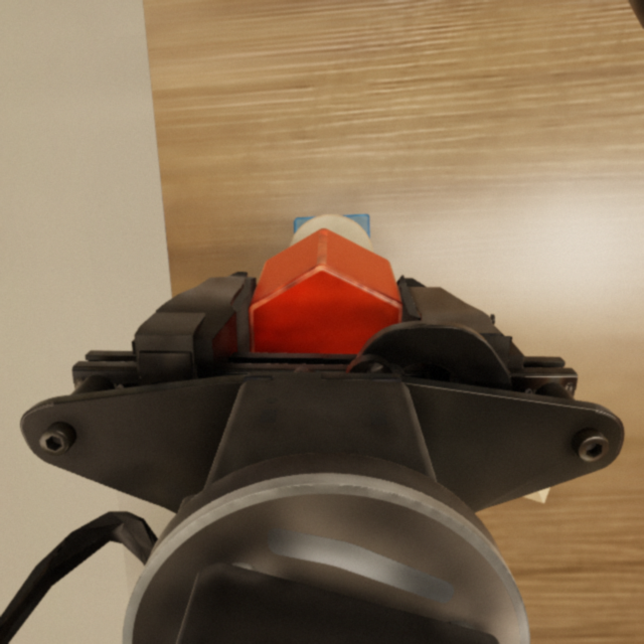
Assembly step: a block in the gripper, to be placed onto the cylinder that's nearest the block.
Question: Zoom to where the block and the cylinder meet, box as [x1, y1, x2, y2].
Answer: [220, 150, 510, 440]
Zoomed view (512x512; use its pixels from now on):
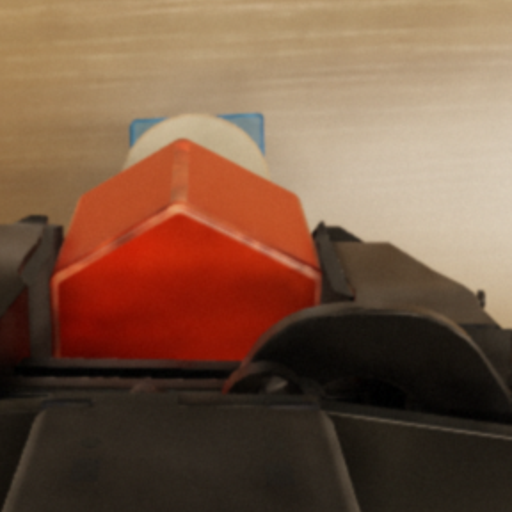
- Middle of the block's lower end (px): (187,255)
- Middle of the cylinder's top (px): (194,191)
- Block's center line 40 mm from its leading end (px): (182,349)
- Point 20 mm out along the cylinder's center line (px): (187,197)
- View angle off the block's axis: 19°
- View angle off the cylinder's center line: 4°
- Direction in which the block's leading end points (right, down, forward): [0.03, -0.37, 0.93]
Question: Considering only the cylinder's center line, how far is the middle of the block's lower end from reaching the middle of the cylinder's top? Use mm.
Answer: Can't tell exactly when looking along the axis: roughly 0 to 21 mm. A look from the side would settle it.
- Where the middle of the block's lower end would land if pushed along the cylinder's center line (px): (192,246)
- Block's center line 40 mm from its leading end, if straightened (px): (170,286)
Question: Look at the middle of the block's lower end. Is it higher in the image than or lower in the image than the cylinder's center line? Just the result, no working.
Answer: Lower
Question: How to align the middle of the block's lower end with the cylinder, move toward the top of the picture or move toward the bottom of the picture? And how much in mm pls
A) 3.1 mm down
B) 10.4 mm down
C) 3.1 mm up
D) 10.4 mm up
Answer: D
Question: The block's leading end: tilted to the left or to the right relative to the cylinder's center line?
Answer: Left
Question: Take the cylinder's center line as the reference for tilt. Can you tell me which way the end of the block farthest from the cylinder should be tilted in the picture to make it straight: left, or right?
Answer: Left
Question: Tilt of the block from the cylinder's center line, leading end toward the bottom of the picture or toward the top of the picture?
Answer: Up
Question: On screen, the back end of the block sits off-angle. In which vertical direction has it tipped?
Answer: Down
